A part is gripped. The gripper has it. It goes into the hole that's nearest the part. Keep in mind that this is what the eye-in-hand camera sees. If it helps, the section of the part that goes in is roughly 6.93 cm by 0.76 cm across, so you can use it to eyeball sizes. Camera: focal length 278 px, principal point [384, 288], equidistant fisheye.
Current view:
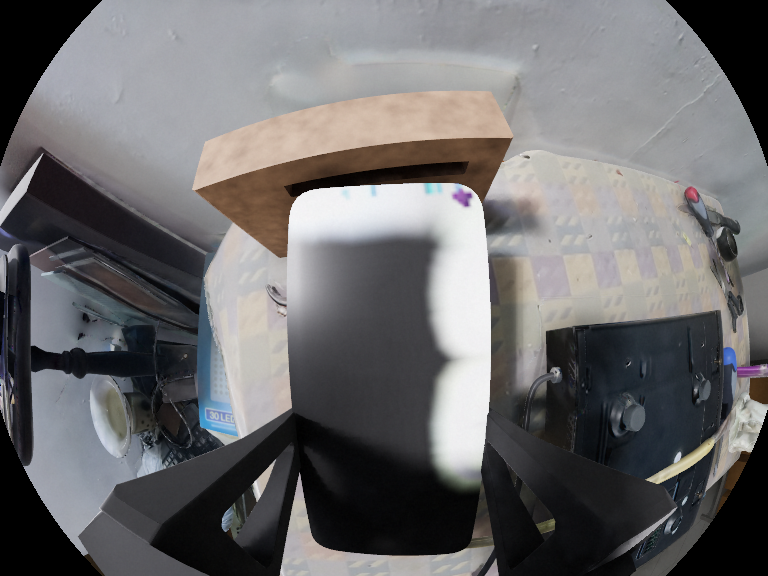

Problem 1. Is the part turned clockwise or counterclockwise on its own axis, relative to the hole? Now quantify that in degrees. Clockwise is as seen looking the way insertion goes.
0 degrees
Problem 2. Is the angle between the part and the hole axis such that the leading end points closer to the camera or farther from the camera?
closer
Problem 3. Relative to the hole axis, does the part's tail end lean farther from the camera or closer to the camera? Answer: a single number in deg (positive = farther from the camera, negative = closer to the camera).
9
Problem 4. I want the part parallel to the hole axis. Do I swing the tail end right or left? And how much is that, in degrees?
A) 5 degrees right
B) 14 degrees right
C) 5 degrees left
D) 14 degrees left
A
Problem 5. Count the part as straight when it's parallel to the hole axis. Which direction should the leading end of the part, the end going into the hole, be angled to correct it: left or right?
left
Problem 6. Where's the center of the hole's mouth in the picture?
[375, 176]
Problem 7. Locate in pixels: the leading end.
[384, 187]
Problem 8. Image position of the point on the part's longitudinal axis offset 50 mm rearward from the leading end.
[387, 327]
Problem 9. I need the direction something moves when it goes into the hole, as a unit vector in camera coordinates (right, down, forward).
[-0.10, -0.97, 0.22]
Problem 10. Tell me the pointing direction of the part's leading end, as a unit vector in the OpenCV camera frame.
[-0.02, -1.00, 0.06]
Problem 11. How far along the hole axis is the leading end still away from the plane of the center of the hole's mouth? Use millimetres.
6.0 mm
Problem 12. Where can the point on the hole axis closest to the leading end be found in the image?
[377, 189]
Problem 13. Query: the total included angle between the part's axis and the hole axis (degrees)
11 degrees
